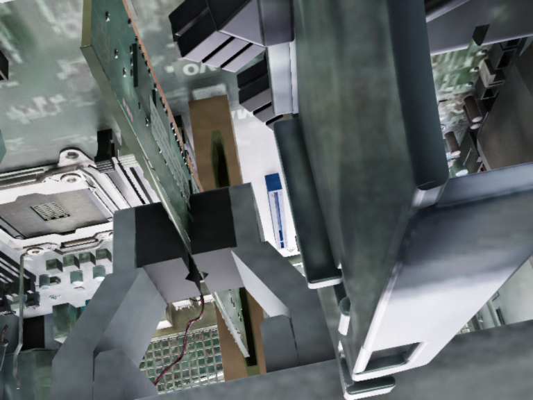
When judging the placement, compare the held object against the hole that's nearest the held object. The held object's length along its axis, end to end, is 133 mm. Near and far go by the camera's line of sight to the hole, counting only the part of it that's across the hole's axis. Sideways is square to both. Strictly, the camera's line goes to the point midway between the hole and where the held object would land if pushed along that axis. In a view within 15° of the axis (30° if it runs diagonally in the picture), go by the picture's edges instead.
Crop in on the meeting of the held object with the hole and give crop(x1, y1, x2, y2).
crop(80, 80, 400, 400)
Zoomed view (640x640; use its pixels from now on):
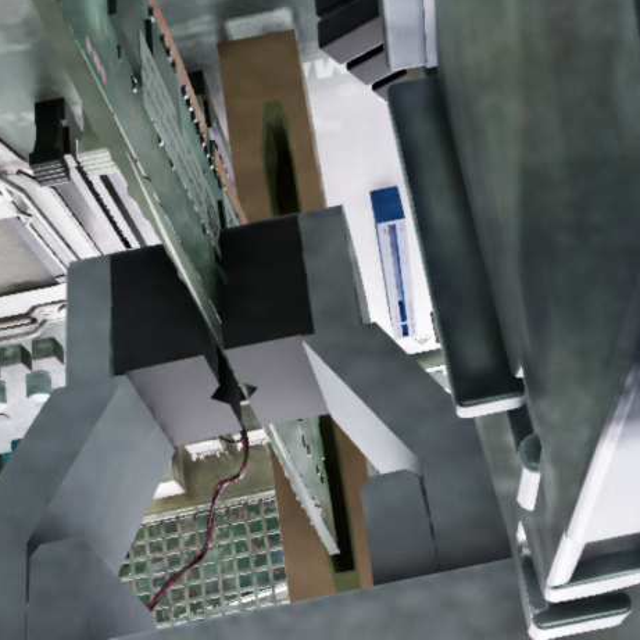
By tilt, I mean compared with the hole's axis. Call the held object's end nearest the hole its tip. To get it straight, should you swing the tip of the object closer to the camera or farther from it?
farther
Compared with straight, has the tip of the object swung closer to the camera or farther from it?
closer
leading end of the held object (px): (322, 466)
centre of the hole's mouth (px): (325, 475)
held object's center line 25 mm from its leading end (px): (294, 405)
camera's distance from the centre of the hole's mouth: 20.4 cm
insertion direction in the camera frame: [0.08, 0.43, 0.90]
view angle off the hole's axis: 15°
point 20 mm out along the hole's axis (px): (311, 444)
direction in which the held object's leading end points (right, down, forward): [0.13, 0.53, 0.84]
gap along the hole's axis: 4.5 mm
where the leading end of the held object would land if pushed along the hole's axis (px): (325, 472)
